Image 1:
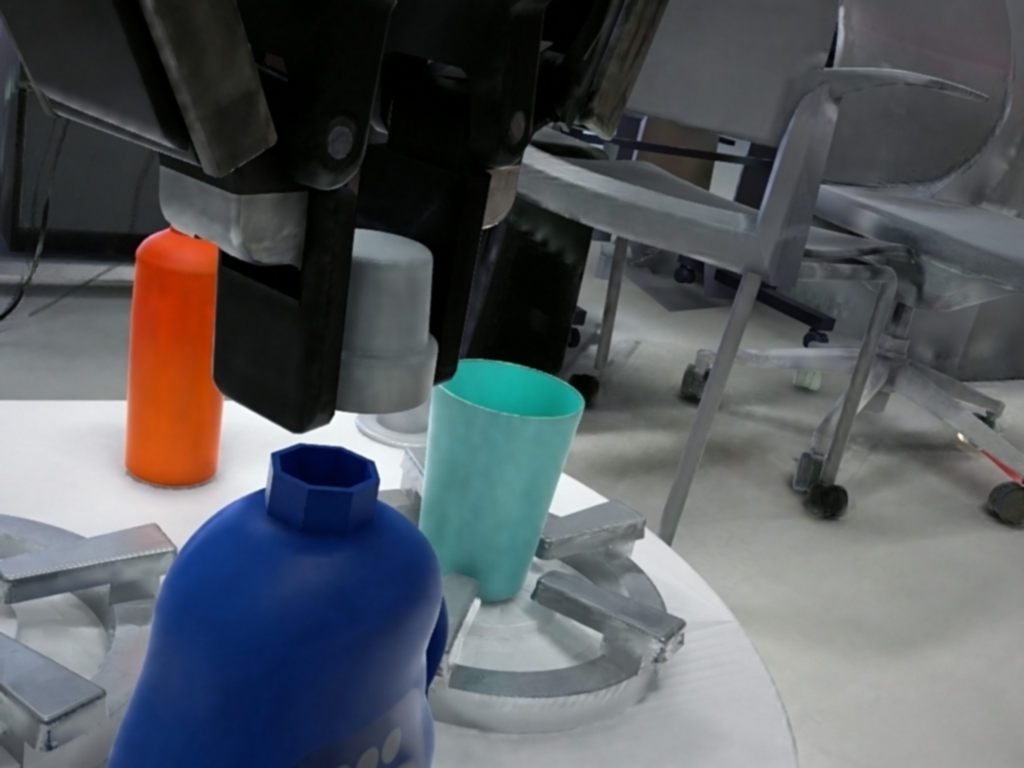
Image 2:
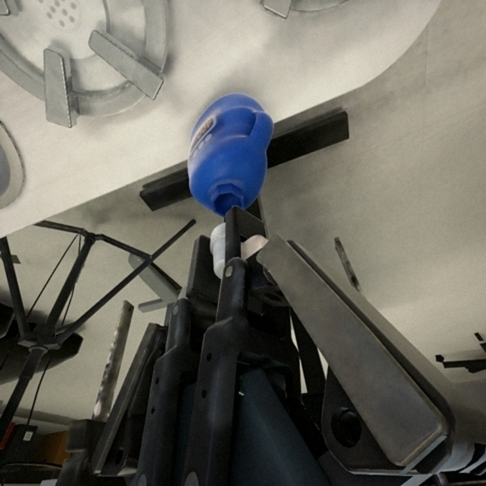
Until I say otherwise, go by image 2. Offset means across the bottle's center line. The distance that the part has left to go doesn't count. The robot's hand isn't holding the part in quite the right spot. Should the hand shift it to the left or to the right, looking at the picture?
It should shift it to the left.
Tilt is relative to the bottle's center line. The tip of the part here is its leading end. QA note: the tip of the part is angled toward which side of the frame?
Right
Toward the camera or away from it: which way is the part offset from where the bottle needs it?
Away
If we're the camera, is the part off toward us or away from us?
away from us
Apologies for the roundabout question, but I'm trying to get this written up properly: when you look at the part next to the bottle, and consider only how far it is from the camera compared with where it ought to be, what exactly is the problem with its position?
It's too far from the camera
